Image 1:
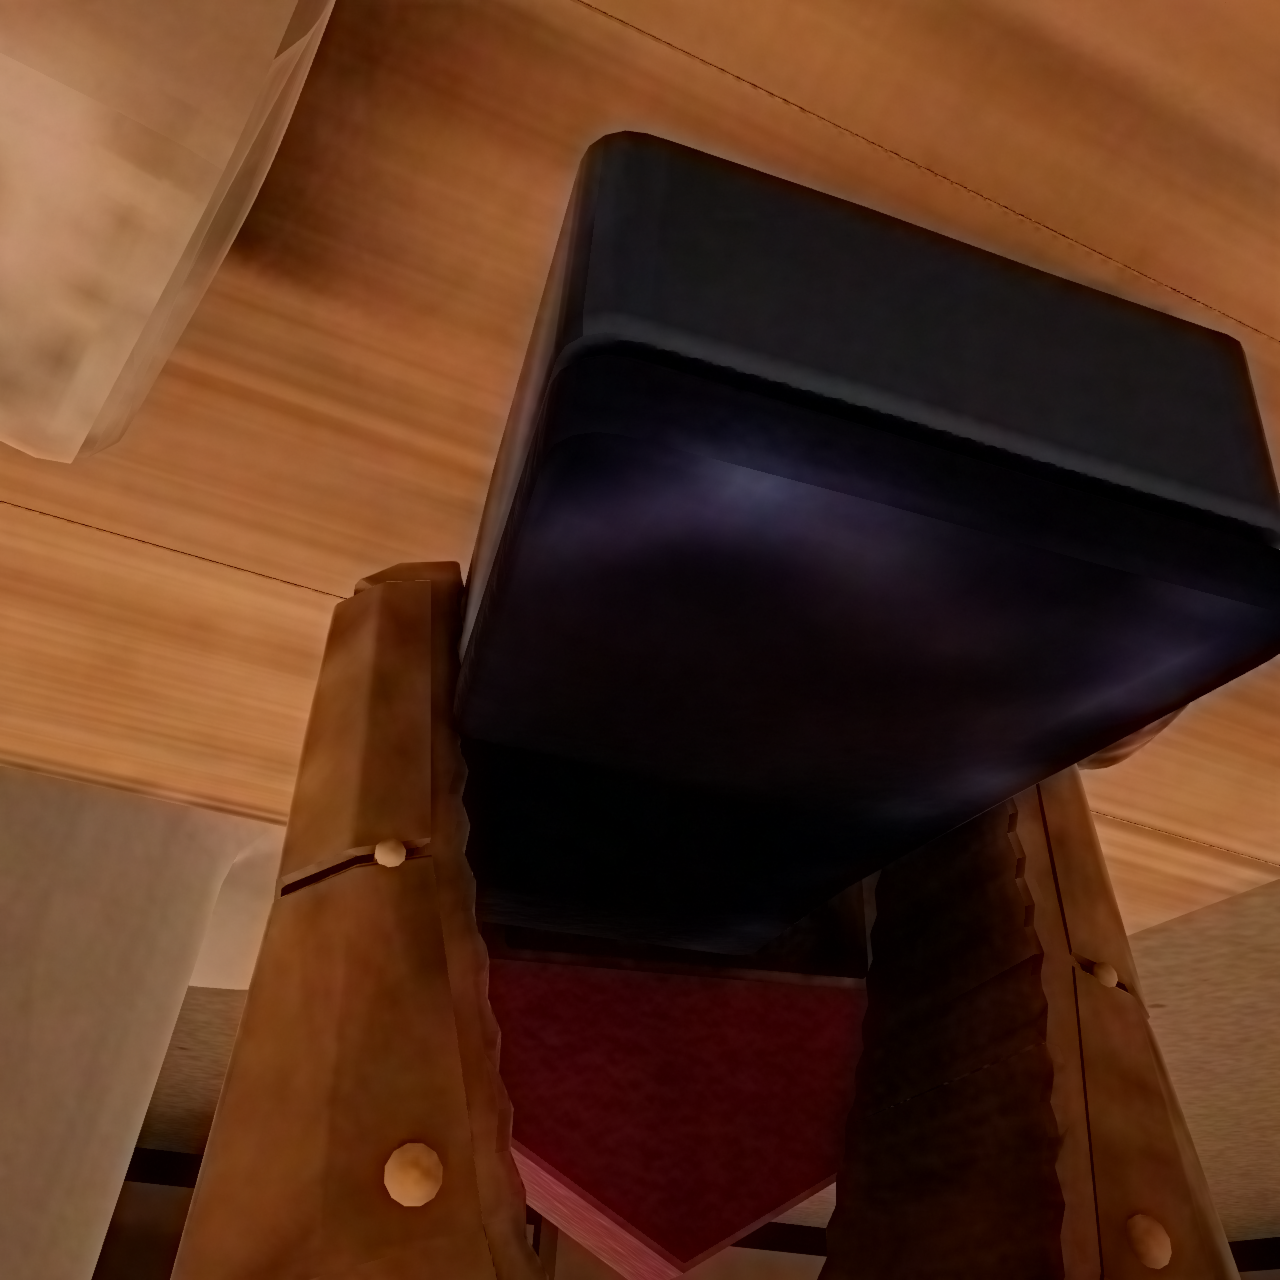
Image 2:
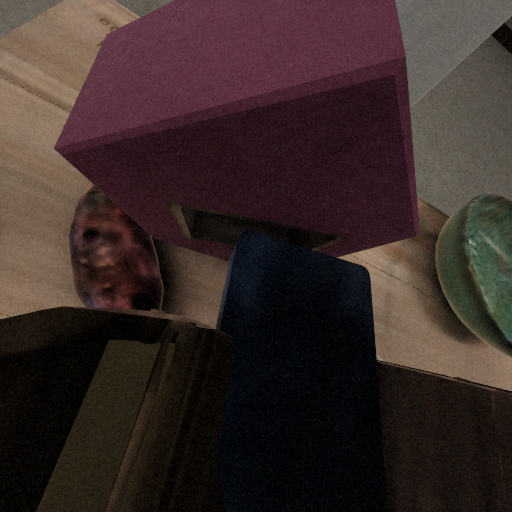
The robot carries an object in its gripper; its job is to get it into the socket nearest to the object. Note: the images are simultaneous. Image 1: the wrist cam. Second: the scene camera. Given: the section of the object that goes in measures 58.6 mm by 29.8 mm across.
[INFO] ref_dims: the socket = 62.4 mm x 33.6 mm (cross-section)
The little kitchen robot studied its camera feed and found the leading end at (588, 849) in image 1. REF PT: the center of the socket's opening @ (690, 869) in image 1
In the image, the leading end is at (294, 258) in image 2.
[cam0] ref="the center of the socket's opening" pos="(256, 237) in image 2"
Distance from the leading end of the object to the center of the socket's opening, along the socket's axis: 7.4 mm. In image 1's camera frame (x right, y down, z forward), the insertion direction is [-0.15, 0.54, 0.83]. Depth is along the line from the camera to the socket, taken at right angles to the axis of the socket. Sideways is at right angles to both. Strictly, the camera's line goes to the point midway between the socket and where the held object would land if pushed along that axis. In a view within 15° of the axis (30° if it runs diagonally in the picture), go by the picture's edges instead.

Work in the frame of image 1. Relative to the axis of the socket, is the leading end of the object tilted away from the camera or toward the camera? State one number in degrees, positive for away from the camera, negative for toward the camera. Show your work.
If it were straight, the object would be seen about 23° from end-on
It's seen about 21° from end-on
Its tail end leans 23 - 21 = 2° toward the camera, so its leading end points away from the camera
Answer: 2
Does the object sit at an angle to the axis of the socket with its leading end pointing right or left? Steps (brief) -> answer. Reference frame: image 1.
Leading end at (588, 849)
50 mm back along its center line: (677, 740)
If it were straight, that would be at (630, 701)
The difference has a component of 58.6 px right
At about 7.64 px/mm, that's 58.6 / 7.64 = 7.7 mm
Its tail end leans asin(7.7 / 50) = 9° that way, so its leading end points left
Answer: Left
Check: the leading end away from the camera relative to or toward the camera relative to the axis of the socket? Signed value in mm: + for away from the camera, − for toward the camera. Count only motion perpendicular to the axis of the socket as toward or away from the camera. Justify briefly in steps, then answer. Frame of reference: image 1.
Image 1: leading end at (588, 849), socket at (690, 869)
Image 2: leading end at (294, 258), socket at (256, 237)
Let g be the gap along the axis, d the offset away from image 1's camera, and s the offset to the right in image 1
s ≈ -17.6 mm
In image 1 it looks -5.0 mm out along the axis: 0.41 g + 0.91 d + 0.09 s = -5.0
In image 2 it looks 8.0 mm out along the axis: 0.94 g + 0.29 d - 0.17 s = 8.0
Solving: g = 7.5 mm, d = -7.1 mm
Answer: -7.1
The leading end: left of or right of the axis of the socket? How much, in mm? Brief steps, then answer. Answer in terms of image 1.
Leading end at (588, 849), socket at (690, 869)
Gap along the axis ≈ 7.4 mm
Pushed straight in, it lands at (583, 866)
Its miss has a component of 101.2 px left
Scale that way ≈ 5.74 px/mm
Offset = 101.2 / 5.74 = 17.6 mm
Answer: Left, 17.6 mm
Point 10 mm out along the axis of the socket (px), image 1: (701, 846)
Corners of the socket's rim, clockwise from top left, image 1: (522, 765), (856, 800), (869, 979), (502, 947)
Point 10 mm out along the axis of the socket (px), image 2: (255, 258)
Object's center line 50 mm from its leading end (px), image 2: (280, 381)
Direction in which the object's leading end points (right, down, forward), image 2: [0.19, -0.92, 0.35]
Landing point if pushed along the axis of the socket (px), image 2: (294, 243)
